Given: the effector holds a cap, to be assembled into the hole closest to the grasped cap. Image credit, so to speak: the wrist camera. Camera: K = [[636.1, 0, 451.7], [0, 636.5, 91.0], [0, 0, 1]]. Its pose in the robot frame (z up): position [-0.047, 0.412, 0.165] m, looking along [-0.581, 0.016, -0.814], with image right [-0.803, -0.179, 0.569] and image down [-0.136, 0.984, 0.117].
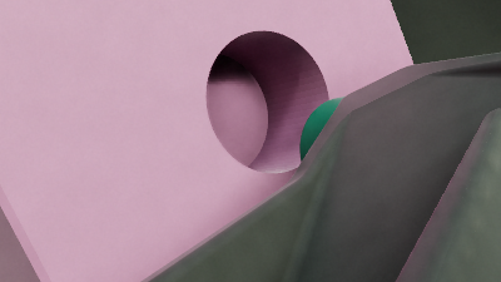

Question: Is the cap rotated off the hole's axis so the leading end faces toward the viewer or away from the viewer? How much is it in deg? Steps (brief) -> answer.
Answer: Leading end at (341, 147)
10 mm back along its center line: (379, 147)
If it were straight, that would be at (383, 141)
The difference has a component of 4.5 px toward the viewer
At about 4.53 px/mm, that's 4.5 / 4.53 = 1.0 mm
Its rear end leans asin(1.0 / 10) = 6° that way, so its leading end points away from the viewer
=> away, 6°

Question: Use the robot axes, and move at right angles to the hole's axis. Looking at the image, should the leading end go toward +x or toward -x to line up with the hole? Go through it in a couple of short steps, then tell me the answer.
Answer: Move toward the bottom of the picture ≈ -9.5 mm, along [-0.27, 0.93, 0.23]
Move away from the viewer ≈ -10.2 mm, along [-0.93, -0.20, -0.30]
x: -9.5 × -0.27 + -10.2 × -0.93 = 12.1 mm
=> +x

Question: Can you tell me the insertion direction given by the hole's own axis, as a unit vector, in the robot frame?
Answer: [0.24, 0.29, -0.93]

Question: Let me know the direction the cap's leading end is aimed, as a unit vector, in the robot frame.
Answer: [0.16, 0.21, -0.96]

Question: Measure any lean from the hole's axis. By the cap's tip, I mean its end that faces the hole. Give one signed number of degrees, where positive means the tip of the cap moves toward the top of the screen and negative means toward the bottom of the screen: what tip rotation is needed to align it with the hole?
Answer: -4

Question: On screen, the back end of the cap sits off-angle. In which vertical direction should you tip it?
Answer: Up

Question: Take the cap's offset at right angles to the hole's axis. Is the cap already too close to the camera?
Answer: No

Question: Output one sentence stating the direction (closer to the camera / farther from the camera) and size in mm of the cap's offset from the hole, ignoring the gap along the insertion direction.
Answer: The cap is 10.2 mm farther from the camera.
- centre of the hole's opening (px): (273, 101)
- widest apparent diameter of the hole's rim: 144 px
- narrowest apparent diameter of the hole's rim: 121 px
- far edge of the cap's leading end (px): (380, 139)
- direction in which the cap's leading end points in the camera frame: [-0.72, 0.07, 0.69]
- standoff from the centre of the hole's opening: 2.4 mm
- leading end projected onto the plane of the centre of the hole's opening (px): (332, 149)
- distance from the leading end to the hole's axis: 14.0 mm
